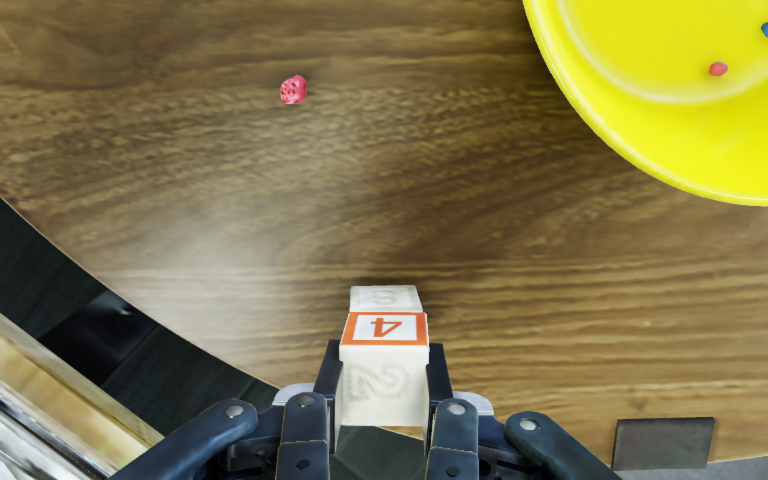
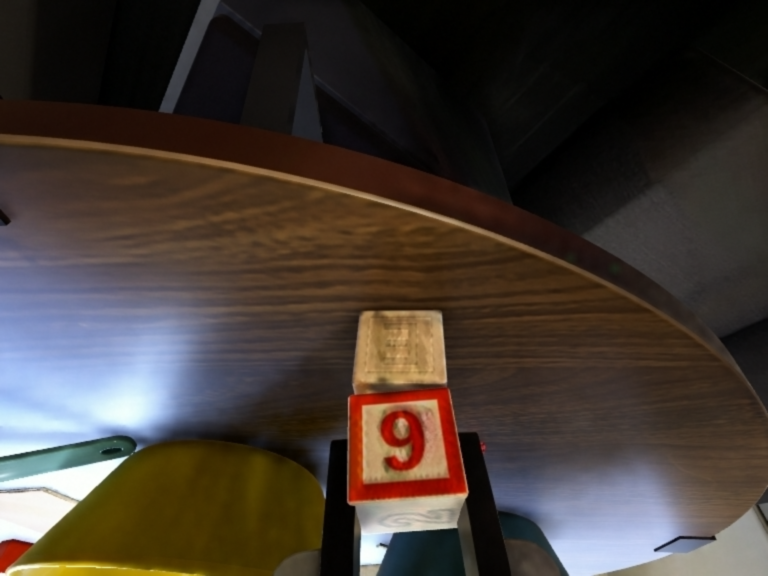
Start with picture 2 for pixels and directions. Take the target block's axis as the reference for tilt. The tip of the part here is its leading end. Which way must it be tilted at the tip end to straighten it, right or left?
right
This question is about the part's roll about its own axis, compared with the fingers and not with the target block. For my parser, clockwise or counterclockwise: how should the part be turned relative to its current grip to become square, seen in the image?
clockwise
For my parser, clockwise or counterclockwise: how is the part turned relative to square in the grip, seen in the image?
counterclockwise
